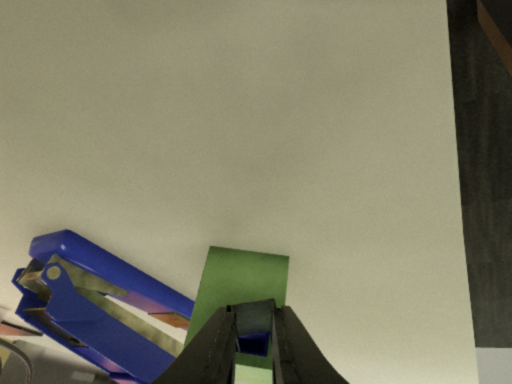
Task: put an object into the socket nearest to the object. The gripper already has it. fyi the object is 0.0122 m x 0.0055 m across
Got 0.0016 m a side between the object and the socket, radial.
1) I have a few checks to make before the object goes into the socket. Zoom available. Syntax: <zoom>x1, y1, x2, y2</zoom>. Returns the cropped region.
<zoom>200, 264, 320, 384</zoom>
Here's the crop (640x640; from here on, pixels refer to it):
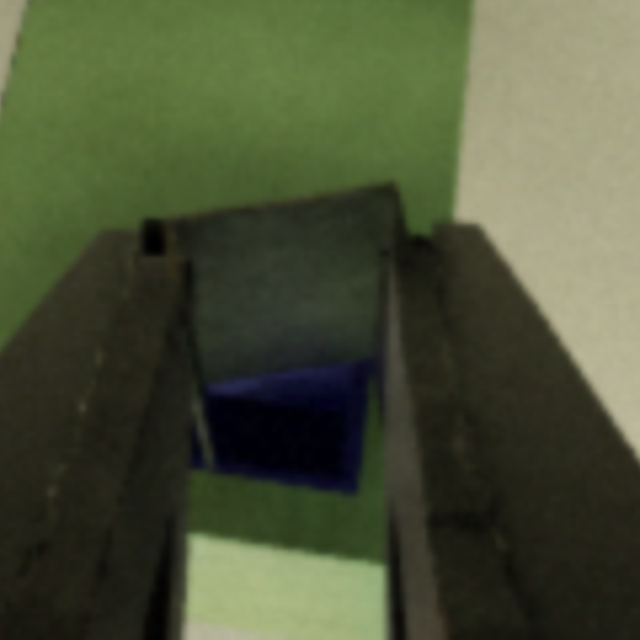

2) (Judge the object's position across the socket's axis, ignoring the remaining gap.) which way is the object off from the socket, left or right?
right

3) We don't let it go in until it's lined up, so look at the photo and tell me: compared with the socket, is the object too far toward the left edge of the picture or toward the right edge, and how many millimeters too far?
Toward the right edge, 4 mm

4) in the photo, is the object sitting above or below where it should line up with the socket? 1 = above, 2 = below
2

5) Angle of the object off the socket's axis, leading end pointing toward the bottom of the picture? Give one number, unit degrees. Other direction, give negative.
0

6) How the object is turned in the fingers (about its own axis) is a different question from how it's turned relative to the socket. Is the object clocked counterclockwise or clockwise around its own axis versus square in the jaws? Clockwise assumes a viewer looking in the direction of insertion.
counterclockwise

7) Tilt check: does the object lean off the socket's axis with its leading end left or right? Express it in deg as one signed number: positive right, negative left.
0

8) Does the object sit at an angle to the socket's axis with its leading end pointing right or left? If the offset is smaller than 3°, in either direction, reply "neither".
neither

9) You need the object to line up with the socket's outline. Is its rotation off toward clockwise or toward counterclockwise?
It's off toward counterclockwise.
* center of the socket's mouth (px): (235, 392)
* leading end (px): (293, 408)
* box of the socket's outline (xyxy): [112, 310, 355, 480]
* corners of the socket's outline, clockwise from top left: (138, 310), (355, 343), (339, 480), (112, 443)
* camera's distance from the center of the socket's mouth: 12.8 cm
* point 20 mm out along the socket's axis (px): (225, 308)

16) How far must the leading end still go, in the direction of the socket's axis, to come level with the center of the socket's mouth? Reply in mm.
Unclear when looking along the axis: about 0 to 12 mm. A side view would settle it.
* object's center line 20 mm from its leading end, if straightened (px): (292, 323)
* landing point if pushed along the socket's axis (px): (293, 420)
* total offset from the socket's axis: 4 mm
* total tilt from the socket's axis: 1°
